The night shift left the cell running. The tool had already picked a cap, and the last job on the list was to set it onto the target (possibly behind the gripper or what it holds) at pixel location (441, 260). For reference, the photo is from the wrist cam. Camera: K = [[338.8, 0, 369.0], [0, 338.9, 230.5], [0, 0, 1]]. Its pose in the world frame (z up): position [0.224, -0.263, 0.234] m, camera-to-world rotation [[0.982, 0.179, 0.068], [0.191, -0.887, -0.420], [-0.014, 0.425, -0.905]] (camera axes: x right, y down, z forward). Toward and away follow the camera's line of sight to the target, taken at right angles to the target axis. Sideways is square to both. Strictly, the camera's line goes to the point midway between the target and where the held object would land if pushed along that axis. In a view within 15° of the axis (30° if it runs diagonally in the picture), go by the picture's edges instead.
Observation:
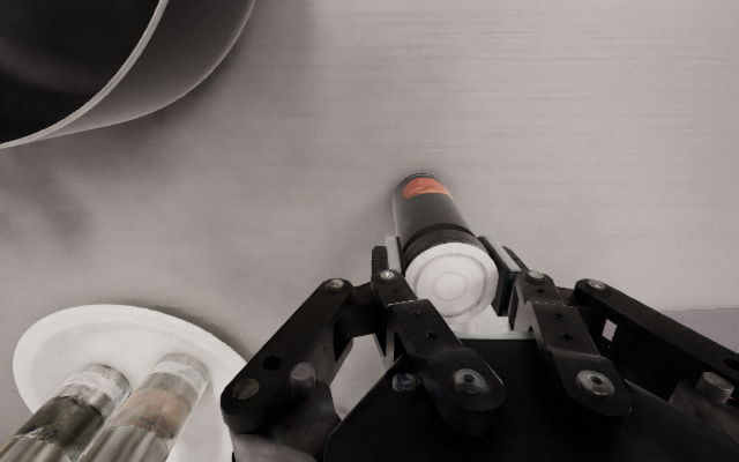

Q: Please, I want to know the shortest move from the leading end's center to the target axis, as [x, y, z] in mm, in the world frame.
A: [2.2, -2.8, 0.0]

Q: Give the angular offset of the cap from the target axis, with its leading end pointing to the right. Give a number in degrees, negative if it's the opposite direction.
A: -1

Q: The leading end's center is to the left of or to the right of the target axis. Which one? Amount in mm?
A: 0 mm

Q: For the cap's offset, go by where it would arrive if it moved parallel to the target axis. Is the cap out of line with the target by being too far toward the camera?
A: Yes

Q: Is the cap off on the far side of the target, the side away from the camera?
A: No

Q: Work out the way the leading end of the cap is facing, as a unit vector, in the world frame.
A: [-0.02, 0.00, -1.00]

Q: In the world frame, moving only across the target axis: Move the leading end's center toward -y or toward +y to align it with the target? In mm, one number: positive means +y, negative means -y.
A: -3

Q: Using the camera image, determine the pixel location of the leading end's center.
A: [443, 270]

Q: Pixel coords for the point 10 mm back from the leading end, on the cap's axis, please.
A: [448, 282]

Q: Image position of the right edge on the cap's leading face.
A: [488, 255]

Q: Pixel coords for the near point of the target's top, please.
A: [429, 225]

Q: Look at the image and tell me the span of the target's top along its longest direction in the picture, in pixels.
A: 83

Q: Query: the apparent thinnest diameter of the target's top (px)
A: 70

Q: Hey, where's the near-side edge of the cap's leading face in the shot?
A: [430, 232]

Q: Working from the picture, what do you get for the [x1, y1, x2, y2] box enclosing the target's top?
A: [400, 223, 482, 294]

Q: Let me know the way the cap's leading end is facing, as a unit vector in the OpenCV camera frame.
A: [0.00, -0.43, 0.91]

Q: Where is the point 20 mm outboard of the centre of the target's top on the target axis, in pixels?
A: [449, 284]

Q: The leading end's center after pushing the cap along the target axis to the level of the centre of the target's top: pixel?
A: [438, 255]

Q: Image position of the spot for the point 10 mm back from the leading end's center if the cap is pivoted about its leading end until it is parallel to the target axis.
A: [448, 282]
